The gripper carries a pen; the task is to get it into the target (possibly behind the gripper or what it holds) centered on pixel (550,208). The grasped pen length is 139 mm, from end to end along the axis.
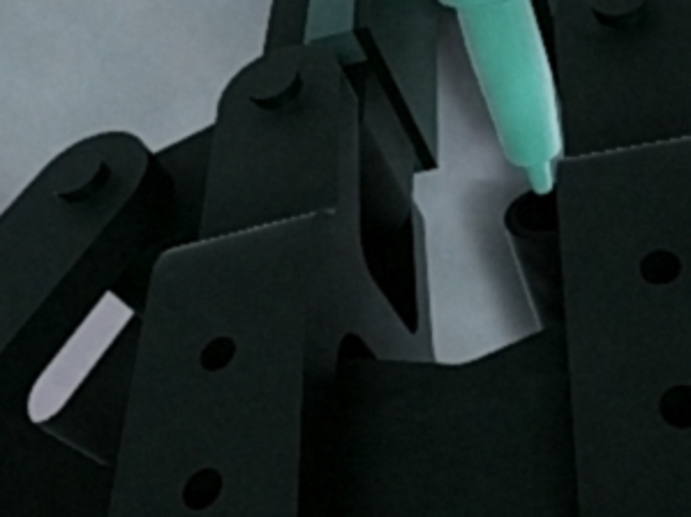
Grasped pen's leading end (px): [543, 191]
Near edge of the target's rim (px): [555, 229]
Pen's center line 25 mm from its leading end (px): [510, 57]
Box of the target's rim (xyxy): [514, 188, 585, 230]
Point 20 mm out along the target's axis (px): [523, 104]
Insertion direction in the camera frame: [0.22, 0.81, 0.54]
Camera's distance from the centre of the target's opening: 14.4 cm
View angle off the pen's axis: 56.8 degrees
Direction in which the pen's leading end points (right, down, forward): [0.21, 0.81, 0.55]
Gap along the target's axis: 2.4 mm
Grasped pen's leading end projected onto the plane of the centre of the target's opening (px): [546, 202]
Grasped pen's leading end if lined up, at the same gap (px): [547, 197]
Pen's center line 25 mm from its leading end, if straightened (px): [509, 56]

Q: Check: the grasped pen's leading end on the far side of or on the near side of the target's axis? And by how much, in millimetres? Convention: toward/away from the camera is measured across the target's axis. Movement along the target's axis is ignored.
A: Far side, 2.1 mm

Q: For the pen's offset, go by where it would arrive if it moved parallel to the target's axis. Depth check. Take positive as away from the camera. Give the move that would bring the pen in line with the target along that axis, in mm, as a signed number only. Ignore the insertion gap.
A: -2.1

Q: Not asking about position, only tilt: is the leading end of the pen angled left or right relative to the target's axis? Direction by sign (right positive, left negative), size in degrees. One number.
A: -0.3
